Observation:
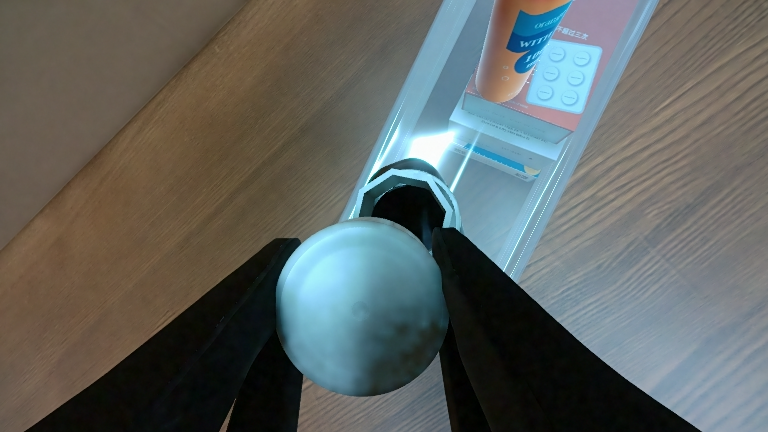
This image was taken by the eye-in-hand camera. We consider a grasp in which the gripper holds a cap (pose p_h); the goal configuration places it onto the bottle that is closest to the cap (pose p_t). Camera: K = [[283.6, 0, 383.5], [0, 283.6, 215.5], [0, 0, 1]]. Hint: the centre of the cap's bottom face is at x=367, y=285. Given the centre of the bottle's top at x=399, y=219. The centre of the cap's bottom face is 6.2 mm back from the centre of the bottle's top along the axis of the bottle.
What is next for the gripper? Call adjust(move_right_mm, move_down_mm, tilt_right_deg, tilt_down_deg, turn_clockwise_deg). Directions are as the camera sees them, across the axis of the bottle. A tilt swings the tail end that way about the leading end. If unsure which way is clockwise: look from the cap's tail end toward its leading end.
adjust(6.2, -14.6, -10, -4, 0)

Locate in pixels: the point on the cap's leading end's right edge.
x=437, y=285

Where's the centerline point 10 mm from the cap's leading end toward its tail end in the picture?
x=363, y=300

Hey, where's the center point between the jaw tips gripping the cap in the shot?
x=365, y=258

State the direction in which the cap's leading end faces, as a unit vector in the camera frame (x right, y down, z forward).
[0.02, -0.01, 1.00]

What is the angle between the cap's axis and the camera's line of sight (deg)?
15

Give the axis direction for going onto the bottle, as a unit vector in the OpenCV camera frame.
[0.19, 0.05, 0.98]

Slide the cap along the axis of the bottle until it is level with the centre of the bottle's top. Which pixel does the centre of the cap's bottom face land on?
x=374, y=281

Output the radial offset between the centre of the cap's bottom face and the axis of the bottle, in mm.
15.9
